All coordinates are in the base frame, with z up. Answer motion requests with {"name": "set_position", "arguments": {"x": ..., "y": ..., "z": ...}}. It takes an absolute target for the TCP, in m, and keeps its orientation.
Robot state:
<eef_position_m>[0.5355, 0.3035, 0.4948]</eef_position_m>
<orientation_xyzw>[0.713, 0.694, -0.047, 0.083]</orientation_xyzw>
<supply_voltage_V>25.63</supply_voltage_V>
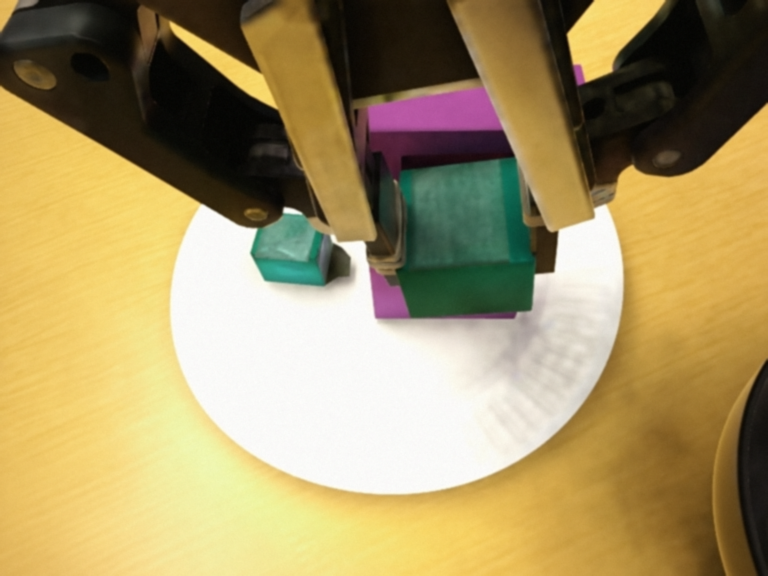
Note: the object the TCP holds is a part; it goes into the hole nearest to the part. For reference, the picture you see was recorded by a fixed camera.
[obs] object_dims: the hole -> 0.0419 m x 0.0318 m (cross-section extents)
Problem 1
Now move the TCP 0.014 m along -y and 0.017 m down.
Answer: {"name": "set_position", "arguments": {"x": 0.5355, "y": 0.2895, "z": 0.4778}}
